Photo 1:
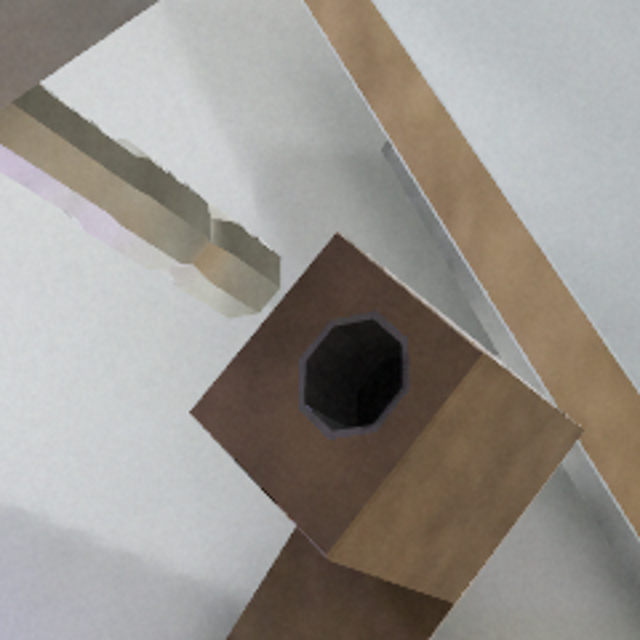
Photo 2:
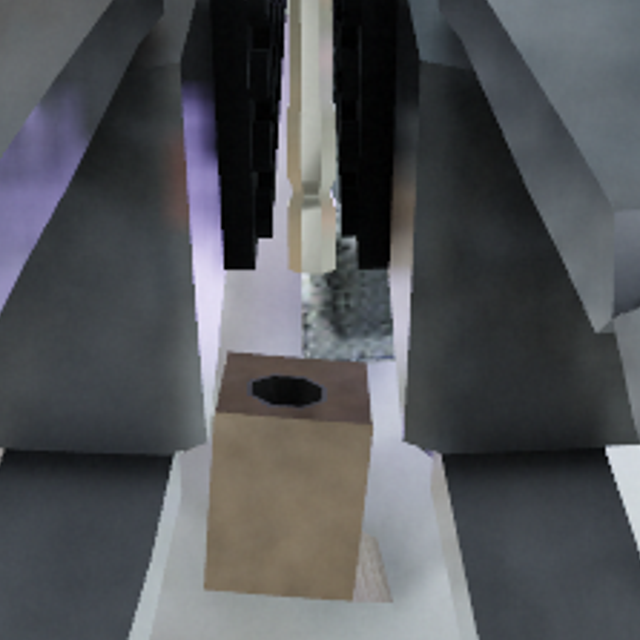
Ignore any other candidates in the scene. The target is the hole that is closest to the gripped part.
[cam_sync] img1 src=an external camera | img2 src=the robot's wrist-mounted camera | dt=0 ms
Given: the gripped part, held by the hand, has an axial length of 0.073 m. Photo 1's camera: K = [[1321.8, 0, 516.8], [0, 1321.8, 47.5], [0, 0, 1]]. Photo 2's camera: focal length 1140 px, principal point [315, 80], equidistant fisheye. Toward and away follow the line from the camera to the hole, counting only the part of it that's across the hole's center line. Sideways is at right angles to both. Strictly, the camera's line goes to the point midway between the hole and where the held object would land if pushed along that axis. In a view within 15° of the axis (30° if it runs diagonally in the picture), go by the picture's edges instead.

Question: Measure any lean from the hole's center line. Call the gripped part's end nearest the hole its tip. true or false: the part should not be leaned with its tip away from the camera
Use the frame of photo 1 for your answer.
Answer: true
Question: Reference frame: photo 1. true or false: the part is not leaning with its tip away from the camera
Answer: false
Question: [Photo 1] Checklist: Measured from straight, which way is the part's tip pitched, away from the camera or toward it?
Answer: The tip is pitched 5° away from the camera.
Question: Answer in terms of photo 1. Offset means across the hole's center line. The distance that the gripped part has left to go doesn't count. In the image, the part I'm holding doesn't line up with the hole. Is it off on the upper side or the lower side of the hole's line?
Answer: upper
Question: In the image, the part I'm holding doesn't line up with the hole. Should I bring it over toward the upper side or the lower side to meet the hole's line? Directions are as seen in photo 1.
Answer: lower
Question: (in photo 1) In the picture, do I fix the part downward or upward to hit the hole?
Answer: Fix it downward in the picture.
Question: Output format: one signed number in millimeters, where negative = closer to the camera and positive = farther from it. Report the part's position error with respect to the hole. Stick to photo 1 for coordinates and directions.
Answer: 1.5
